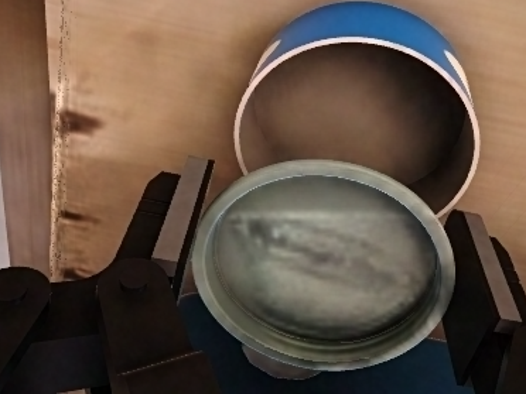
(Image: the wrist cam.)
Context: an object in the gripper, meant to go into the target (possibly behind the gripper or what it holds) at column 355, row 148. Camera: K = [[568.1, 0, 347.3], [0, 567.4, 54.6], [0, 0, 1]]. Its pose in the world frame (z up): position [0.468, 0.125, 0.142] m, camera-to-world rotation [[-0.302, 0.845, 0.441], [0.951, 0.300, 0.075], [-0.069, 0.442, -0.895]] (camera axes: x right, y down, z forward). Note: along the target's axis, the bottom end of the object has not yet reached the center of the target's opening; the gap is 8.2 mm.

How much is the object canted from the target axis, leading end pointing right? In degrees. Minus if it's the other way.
0

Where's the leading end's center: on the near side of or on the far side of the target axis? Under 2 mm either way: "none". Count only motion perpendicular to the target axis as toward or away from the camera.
Far side

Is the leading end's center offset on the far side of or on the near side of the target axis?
Far side

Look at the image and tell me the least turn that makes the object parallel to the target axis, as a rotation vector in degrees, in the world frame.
[-1, 4, 0]

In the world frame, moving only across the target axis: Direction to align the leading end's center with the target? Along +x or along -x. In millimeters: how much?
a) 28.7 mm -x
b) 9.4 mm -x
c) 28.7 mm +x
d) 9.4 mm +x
a

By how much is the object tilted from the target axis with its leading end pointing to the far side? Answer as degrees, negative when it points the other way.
+4

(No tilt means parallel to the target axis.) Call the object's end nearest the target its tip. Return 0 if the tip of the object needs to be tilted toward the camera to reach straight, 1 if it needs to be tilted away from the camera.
0

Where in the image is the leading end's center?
(324, 252)

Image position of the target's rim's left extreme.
(237, 133)

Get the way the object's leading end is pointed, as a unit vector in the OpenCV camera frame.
[0.06, -0.38, 0.92]

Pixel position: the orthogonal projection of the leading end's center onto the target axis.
(353, 168)

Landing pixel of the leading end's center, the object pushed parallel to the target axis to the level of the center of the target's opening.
(327, 230)

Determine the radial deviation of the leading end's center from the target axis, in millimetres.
28.8 mm
